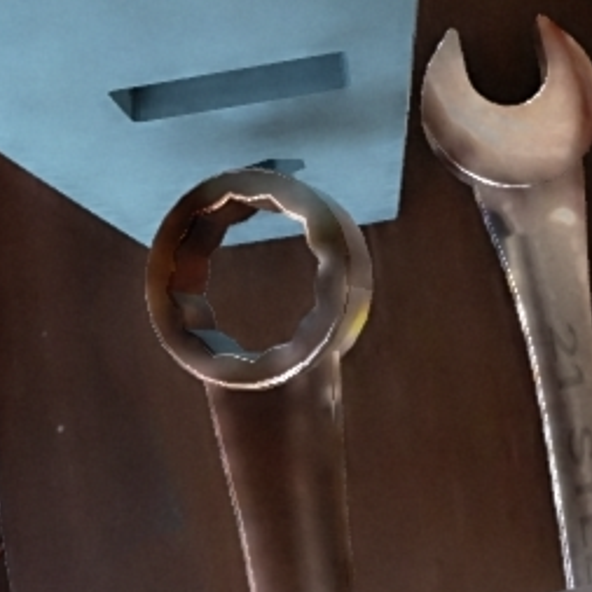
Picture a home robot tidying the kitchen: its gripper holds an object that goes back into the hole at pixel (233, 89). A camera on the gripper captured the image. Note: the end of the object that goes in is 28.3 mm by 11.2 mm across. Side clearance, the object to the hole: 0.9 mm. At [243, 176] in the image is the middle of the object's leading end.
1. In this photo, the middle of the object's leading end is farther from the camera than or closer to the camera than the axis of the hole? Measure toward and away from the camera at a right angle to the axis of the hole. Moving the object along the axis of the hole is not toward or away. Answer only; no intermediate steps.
farther
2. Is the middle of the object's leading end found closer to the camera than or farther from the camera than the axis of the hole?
farther
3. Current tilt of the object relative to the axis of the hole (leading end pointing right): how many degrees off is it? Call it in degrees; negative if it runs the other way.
0
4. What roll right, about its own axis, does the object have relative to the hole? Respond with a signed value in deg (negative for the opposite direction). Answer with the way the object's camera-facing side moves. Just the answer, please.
-16
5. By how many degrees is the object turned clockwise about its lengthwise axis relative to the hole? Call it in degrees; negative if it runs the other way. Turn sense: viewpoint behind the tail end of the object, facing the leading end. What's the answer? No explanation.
-16
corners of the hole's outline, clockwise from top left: [105, 91], [348, 50], [351, 86], [133, 123]
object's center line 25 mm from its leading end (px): [267, 353]
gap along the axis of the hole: 7.6 mm
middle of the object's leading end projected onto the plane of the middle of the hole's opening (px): [237, 125]
